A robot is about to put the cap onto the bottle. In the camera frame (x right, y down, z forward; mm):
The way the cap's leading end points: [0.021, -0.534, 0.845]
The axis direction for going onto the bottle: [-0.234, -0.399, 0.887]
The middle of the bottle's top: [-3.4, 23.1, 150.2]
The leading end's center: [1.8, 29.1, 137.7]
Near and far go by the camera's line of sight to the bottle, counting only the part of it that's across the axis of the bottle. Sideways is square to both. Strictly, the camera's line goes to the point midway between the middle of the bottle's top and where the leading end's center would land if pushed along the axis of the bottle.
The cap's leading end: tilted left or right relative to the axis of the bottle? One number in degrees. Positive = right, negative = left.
16

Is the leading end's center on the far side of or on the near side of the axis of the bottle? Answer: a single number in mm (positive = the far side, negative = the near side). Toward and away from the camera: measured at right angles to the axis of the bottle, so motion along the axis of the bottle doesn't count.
0.9

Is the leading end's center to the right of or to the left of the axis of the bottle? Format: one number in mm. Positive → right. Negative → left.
1.7

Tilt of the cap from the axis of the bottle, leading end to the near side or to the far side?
Near side
